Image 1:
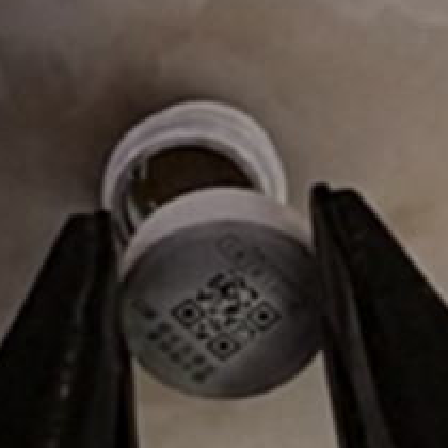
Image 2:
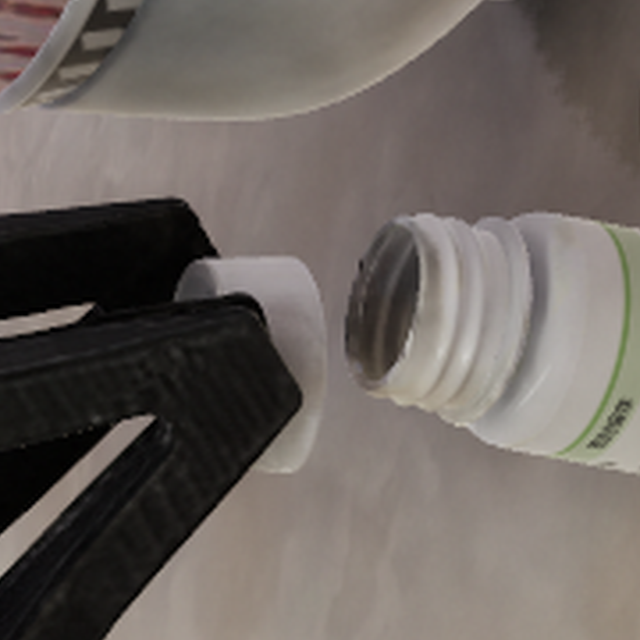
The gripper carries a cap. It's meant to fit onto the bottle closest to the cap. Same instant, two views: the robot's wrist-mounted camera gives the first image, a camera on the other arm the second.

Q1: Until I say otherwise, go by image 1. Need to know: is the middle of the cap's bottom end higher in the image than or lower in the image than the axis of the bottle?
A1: Lower
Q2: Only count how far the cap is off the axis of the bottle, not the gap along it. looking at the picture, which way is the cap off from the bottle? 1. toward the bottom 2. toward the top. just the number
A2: 1
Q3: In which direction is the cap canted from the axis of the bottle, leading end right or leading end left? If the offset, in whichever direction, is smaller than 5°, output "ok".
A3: ok
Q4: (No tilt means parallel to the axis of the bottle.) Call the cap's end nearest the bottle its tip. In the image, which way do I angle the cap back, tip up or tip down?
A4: Tip down
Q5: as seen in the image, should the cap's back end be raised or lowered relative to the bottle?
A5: it should be raised.
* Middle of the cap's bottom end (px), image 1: [224, 279]
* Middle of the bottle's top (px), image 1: [188, 212]
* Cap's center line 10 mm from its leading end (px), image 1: [225, 310]
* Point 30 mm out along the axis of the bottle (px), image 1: [171, 254]
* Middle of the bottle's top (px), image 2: [382, 304]
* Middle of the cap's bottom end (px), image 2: [291, 365]
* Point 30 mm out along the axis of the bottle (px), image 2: [134, 257]
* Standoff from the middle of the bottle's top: 9.4 mm
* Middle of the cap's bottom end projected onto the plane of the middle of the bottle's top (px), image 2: [369, 379]
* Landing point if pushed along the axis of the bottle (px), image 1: [225, 264]
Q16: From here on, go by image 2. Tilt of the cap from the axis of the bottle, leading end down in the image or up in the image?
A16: Up
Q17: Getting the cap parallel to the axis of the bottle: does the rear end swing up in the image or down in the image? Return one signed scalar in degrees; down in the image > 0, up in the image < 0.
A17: -9
